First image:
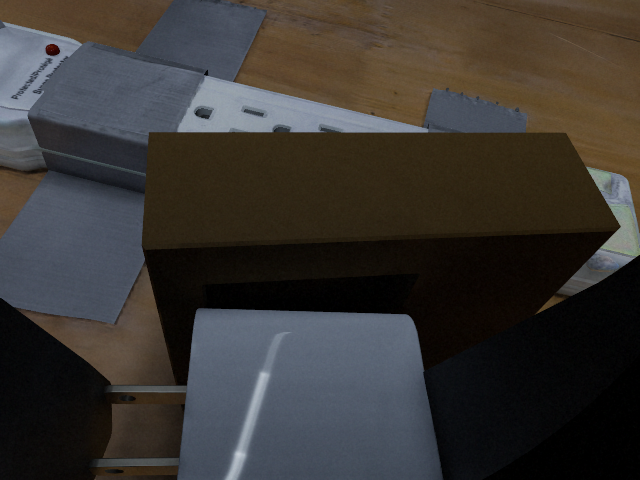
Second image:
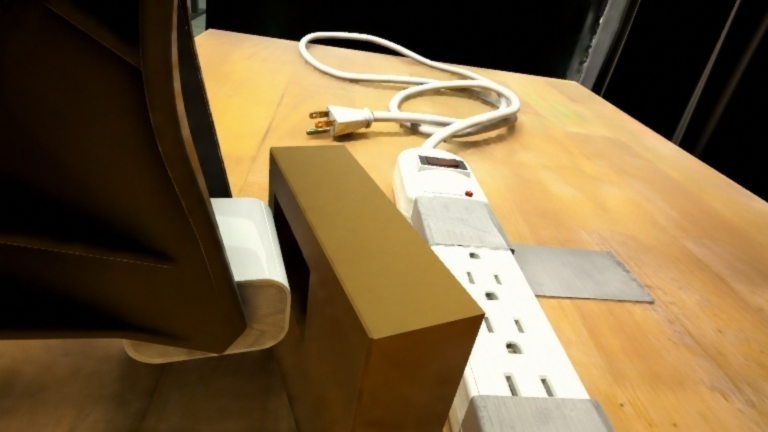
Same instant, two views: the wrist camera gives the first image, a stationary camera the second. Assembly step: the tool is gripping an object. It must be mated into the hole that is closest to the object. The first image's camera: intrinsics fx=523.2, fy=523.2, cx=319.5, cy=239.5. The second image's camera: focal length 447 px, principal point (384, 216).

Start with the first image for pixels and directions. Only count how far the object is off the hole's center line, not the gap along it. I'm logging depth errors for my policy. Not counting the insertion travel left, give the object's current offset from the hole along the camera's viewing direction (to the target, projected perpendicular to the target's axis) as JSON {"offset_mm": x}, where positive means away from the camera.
{"offset_mm": 2.1}
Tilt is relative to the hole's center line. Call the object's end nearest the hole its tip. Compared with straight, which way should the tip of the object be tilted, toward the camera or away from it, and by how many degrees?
Toward the camera, 2°
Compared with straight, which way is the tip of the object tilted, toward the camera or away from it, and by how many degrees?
Away from the camera, 2°
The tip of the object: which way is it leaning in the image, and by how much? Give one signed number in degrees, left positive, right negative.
-5°
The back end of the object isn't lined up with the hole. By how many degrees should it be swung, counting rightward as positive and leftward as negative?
+5°
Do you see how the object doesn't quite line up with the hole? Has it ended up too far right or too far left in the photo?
It's ended up too far left.
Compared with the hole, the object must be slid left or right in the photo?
Right
